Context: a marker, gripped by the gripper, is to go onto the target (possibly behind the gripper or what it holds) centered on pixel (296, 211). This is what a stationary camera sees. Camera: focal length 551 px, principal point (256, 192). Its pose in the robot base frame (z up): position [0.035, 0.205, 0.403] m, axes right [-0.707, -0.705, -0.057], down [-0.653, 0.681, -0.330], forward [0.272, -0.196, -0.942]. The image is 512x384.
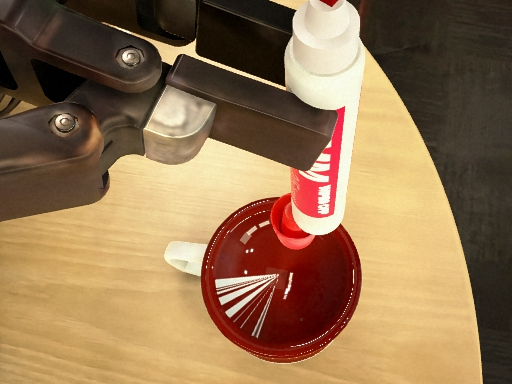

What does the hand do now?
Tilt the marker's rear end 2° right and 4° to the near side, pivoting on its lower end. Shift the marker 8 mm left. Then push it straight on.
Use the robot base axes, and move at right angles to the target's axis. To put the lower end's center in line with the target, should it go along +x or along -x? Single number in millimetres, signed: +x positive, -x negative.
+6
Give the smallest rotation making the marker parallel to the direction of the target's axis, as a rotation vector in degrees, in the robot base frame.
[-2, -4, 0]
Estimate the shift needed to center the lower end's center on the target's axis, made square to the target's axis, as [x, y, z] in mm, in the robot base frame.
[5.9, 5.0, 0.0]
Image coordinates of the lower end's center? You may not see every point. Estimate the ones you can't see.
(317, 211)
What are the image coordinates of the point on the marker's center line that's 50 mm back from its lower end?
(320, 145)
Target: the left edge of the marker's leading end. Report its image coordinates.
(292, 209)
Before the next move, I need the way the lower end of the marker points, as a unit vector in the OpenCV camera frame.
[0.09, 0.39, 0.92]
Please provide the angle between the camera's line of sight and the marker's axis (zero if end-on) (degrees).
21°
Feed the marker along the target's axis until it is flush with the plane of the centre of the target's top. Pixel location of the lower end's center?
(317, 212)
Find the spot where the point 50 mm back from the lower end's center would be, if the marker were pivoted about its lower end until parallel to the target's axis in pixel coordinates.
(327, 156)
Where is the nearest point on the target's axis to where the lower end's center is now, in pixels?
(296, 210)
